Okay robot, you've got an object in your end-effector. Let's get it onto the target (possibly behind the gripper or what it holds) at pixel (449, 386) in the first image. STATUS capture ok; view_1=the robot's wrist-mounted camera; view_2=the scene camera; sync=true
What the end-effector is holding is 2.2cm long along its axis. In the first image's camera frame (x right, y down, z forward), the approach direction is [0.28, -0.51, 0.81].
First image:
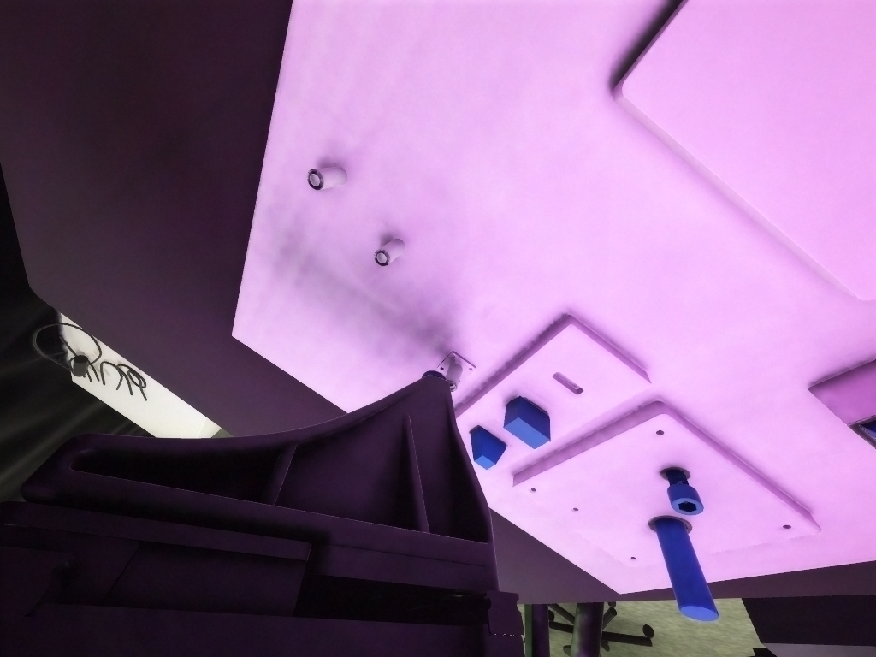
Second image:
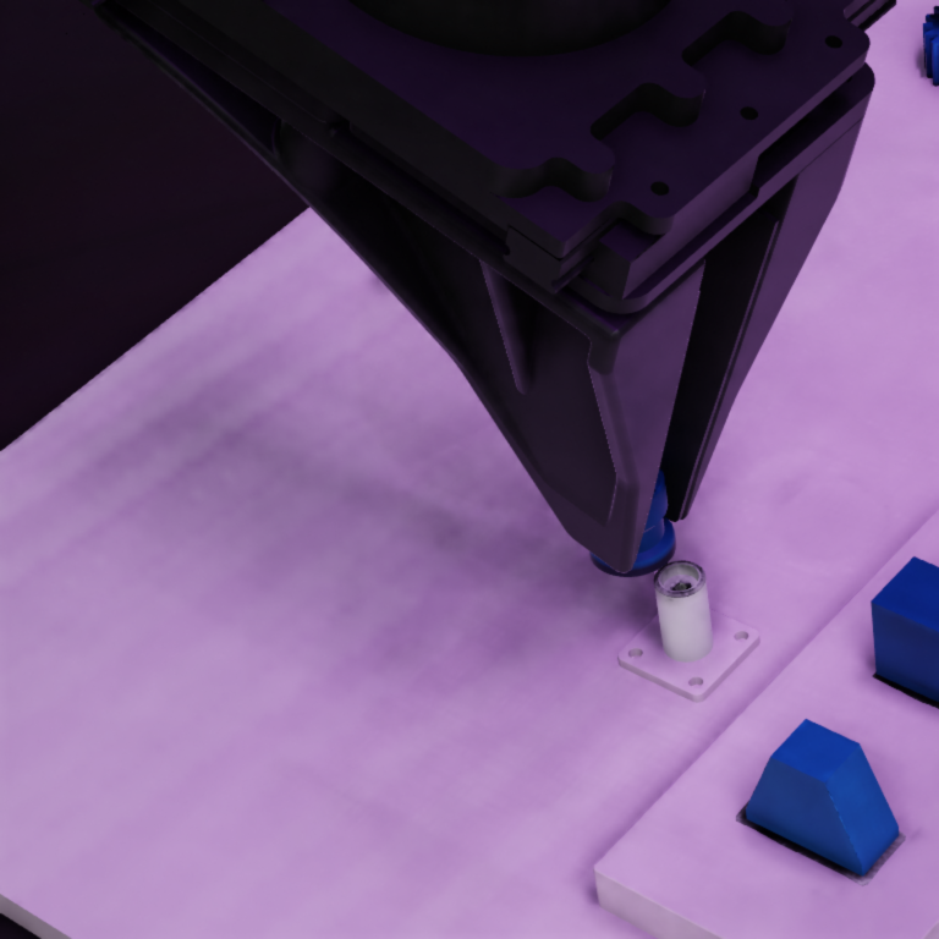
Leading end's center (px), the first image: [434, 380]
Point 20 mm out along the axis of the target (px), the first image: [439, 413]
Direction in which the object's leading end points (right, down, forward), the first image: [0.28, -0.49, 0.82]
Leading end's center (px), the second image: [632, 549]
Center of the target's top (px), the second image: [679, 577]
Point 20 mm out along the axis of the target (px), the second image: [667, 484]
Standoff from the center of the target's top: 2.2 mm
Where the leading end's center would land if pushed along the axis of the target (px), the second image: [634, 559]
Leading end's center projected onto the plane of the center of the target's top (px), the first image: [436, 377]
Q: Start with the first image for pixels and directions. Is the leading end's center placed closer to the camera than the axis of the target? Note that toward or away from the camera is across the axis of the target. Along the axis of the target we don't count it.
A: Yes
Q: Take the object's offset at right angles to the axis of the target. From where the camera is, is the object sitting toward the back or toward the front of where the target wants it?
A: front
